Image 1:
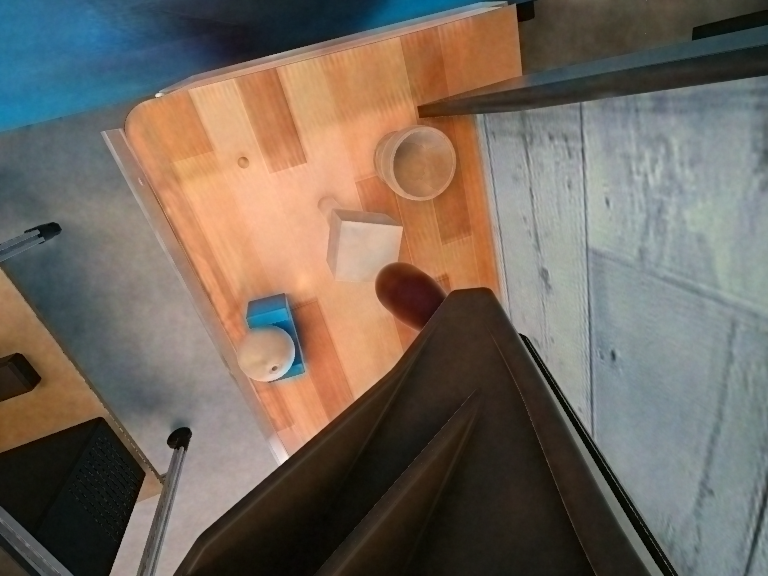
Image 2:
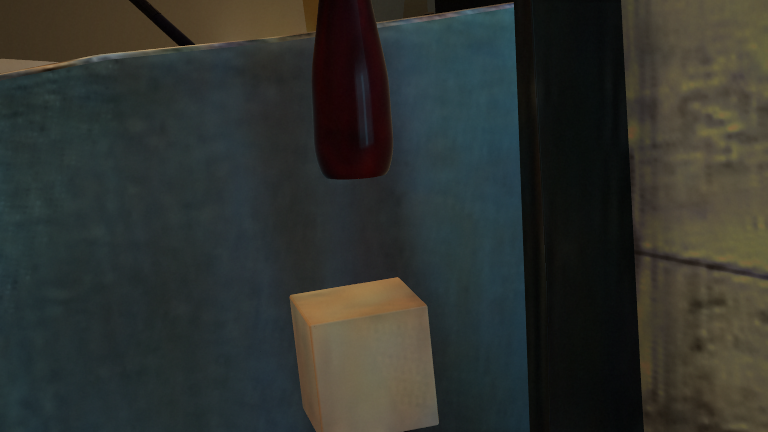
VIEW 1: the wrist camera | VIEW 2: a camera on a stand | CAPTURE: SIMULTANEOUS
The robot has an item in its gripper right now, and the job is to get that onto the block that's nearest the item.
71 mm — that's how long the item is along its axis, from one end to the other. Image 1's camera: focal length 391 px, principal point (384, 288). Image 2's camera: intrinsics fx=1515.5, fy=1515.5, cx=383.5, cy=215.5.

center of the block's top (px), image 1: (369, 253)
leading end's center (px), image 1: (393, 281)
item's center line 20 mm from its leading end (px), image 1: (414, 298)
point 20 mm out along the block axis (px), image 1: (380, 267)
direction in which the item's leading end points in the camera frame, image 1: [-0.33, -0.30, 0.90]
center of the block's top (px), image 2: (356, 299)
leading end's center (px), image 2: (355, 175)
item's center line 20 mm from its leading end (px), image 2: (350, 90)
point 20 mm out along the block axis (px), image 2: (347, 219)
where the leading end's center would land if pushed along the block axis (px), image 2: (369, 299)
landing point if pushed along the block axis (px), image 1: (374, 258)
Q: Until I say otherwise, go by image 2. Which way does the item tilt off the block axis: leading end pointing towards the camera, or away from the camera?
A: towards
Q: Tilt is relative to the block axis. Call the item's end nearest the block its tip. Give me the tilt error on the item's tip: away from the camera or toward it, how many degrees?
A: Toward the camera, 4°
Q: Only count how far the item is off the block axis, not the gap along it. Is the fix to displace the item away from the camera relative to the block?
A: Yes
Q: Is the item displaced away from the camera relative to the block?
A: No
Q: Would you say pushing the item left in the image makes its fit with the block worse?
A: No
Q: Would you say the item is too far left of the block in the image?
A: No
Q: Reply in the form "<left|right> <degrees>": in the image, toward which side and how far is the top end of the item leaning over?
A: right 2
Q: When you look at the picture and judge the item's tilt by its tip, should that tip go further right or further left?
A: The tip should go further right.
